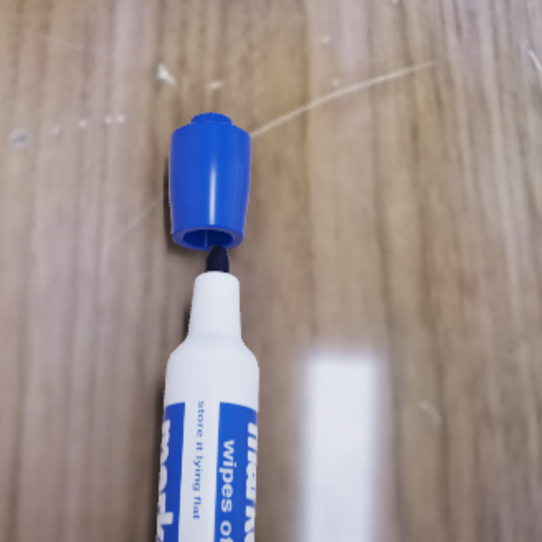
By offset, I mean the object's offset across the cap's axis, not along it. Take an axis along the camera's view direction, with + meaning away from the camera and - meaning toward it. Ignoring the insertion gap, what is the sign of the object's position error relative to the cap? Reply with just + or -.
-
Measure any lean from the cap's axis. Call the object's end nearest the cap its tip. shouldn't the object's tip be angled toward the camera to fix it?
yes
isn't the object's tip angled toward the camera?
no
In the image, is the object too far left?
No
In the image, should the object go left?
Yes
